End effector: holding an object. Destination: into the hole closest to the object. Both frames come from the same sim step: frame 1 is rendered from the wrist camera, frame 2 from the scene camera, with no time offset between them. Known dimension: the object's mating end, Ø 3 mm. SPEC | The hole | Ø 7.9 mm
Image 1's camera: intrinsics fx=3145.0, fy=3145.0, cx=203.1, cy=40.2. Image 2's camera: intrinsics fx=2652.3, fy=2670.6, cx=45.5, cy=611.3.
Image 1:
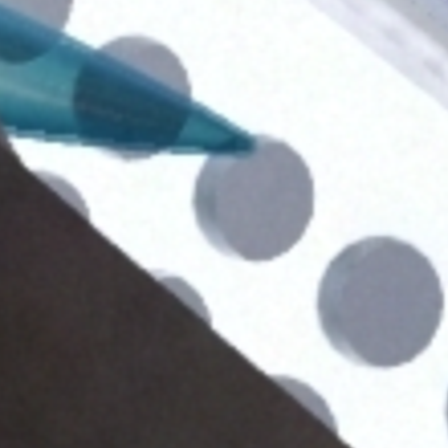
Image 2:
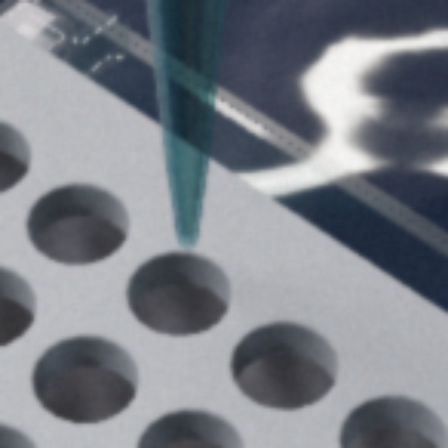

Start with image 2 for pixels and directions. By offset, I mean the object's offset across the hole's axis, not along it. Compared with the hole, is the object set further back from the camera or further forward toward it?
Further back
